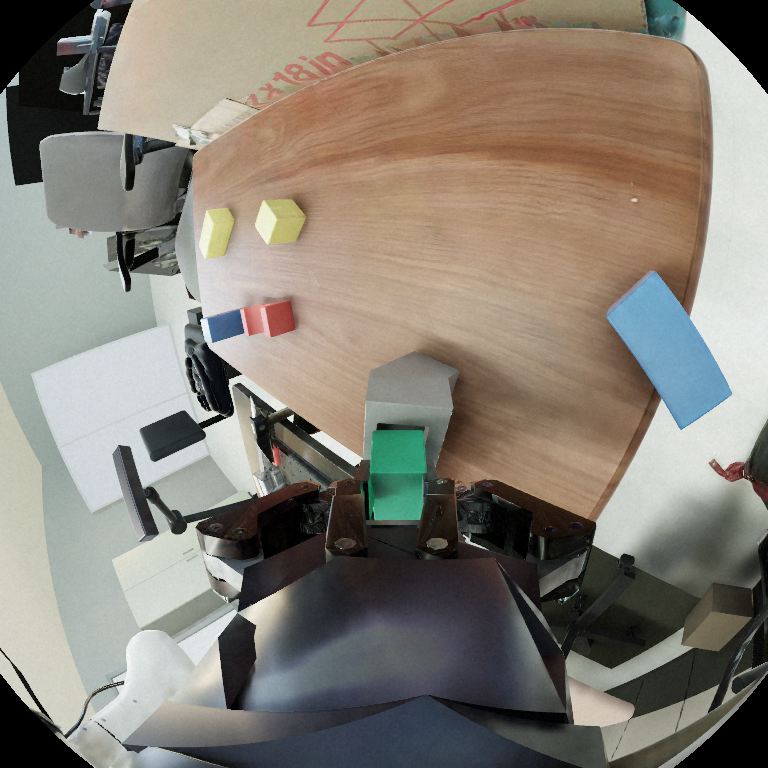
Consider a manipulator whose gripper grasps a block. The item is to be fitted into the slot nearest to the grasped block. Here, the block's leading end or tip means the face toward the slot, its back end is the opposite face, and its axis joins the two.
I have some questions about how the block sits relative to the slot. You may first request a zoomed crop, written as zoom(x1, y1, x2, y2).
zoom(350, 370, 510, 530)
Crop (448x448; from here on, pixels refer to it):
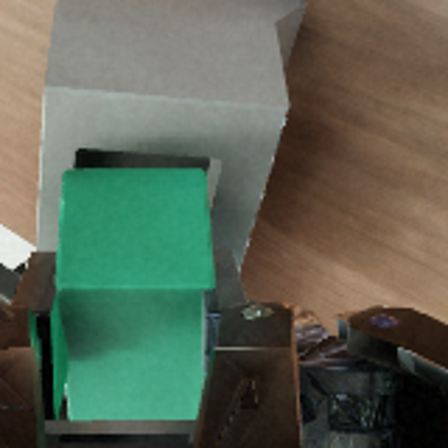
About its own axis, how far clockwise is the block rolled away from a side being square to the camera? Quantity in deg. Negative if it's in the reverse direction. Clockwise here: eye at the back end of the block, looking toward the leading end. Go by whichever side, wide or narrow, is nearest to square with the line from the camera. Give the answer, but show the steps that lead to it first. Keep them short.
Across its leading end, its midline runs from (68, 258) to (198, 258)
Square to the camera, that would run from (68, 258) to (198, 258)
So it's rolled about 0°
So: 0
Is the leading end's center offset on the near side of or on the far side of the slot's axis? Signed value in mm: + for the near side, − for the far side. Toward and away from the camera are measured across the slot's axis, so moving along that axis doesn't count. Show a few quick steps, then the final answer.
Leading end at (133, 258), slot at (133, 248)
Gap along the axis ≈ 4.2 mm
Pushed straight in, it lands at (134, 243)
Its miss has a component of 5.0 px to the near side
Scale that way ≈ 2.82 px/mm
Offset = 5.0 / 2.82 = 1.8 mm
So: 1.8
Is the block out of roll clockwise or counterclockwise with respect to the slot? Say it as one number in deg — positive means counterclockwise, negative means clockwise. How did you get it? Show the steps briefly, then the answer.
Across its leading end, its midline runs from (68, 258) to (198, 258)
Matched to the slot, that would run from (68, 253) to (198, 262)
So it's rolled about 6° counterclockwise
So: 6
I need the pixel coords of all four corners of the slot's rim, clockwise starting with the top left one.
(74, 147), (223, 159), (179, 328), (59, 319)
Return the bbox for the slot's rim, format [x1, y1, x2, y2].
[59, 147, 223, 328]
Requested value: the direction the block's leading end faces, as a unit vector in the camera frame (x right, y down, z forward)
[0.03, -0.64, 0.77]
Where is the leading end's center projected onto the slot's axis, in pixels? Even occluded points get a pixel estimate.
(132, 263)
